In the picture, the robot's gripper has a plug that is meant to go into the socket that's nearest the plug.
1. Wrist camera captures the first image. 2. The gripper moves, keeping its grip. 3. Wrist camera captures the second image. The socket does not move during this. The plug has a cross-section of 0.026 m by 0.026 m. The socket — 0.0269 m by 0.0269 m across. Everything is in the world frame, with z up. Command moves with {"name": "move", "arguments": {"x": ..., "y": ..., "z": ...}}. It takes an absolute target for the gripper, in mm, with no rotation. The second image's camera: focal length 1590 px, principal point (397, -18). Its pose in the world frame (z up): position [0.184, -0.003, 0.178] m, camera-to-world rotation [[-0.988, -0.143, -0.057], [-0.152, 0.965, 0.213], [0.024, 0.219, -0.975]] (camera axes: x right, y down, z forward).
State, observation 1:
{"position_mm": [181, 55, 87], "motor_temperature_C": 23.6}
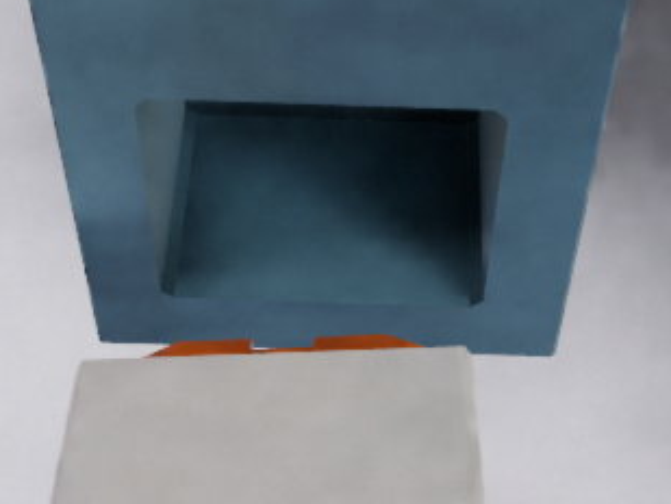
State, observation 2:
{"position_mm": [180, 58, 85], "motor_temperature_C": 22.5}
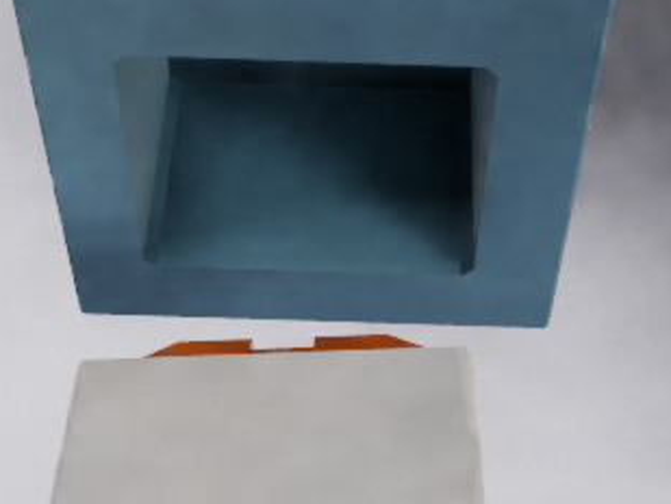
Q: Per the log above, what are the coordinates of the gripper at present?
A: [180, 58, 85]
